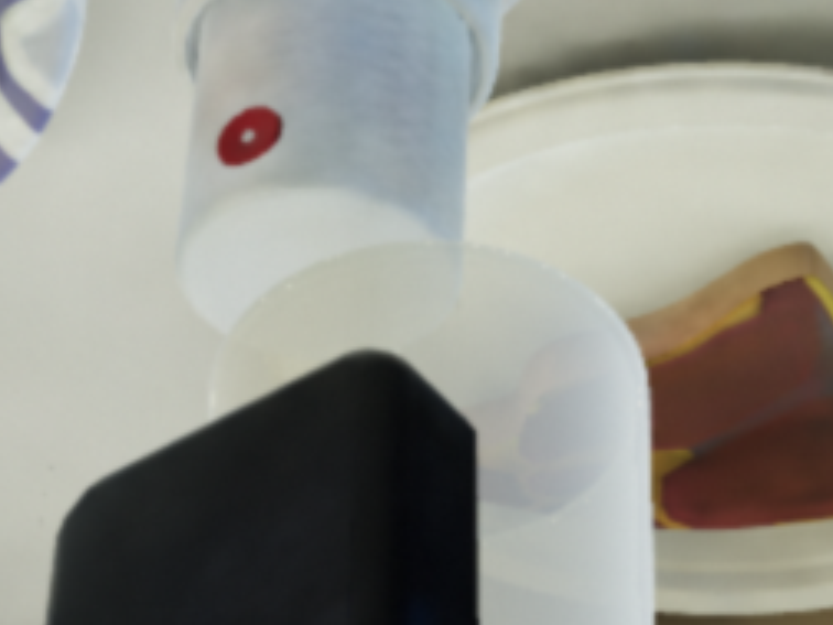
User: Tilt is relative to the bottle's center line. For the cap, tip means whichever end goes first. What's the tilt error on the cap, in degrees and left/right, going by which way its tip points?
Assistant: 3° left

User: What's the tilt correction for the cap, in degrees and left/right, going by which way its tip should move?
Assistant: 3° right

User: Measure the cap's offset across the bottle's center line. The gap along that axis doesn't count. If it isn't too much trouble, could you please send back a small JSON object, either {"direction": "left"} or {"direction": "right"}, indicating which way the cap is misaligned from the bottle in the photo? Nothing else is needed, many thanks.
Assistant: {"direction": "right"}

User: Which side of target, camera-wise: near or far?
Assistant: Near.

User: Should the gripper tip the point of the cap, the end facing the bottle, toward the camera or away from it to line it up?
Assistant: Toward the camera

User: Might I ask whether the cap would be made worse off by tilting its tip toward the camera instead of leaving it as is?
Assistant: No
